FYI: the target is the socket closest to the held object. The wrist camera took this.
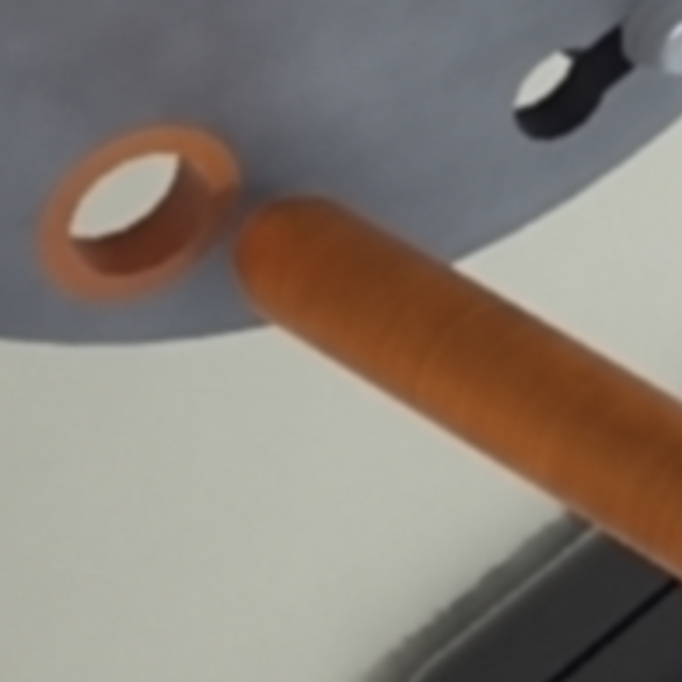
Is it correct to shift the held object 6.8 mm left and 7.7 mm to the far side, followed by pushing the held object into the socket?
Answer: Not yet. That move goes the wrong way. Tilt the held object's tail end 13° left, pivoting on its leading end. Move the held object 6.8 mm left and 7.7 mm to the near side. Then guide it straight in.
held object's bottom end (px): [272, 241]
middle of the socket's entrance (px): [141, 215]
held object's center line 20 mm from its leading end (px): [428, 335]
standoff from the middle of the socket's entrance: 4.5 mm
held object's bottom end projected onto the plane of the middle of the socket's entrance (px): [246, 213]
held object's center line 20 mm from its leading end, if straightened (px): [392, 375]
